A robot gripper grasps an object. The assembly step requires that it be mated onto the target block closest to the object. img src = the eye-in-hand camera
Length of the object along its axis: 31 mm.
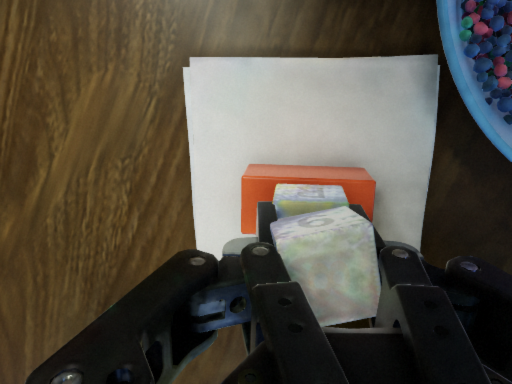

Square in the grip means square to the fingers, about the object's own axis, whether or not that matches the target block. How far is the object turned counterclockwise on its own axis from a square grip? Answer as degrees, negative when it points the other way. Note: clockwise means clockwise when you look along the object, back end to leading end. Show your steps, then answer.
Across its leading end, its midline runs from (274, 258) to (352, 244)
Square in the fingers, that would run from (273, 250) to (352, 251)
So it's rolled about 11° counterclockwise
Final answer: 11
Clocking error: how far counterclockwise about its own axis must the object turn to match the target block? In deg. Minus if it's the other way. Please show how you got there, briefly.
Across its leading end, its midline runs from (274, 258) to (352, 244)
Matched to the target block, that would run from (273, 251) to (352, 251)
So it's rolled about 10° counterclockwise
Final answer: -10
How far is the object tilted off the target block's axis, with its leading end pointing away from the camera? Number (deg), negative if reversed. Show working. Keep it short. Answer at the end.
Leading end at (313, 251)
30 mm back along its center line: (331, 279)
If it were straight, that would be at (317, 289)
The difference has a component of 8.1 px toward the camera
At about 3.05 px/mm, that's 8.1 / 3.05 = 2.7 mm
Its back end leans asin(2.7 / 30) = 5° that way, so its leading end points away from the camera
Final answer: 5
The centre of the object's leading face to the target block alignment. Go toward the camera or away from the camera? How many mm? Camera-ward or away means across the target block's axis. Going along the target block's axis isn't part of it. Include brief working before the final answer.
Leading end at (313, 251), target block at (309, 238)
Gap along the axis ≈ 9.2 mm
Pushed straight on, it lands at (312, 242)
Its miss has a component of 4.4 px away from the camera
Scale that way ≈ 2.41 px/mm
Offset = 4.4 / 2.41 = 1.8 mm
Final answer: toward, 1.8 mm
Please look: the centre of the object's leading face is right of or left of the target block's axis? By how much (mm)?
right, 1.0 mm
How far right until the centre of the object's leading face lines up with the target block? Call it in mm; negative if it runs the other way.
-1.0
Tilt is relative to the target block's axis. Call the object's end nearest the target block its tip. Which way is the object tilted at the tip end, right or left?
Left
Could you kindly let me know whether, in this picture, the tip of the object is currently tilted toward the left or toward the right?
The tip is tilted toward the left.
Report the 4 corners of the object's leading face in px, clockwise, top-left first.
(267, 219), (346, 205), (357, 281), (280, 295)
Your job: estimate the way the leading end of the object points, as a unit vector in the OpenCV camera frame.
[-0.04, -0.14, 0.99]
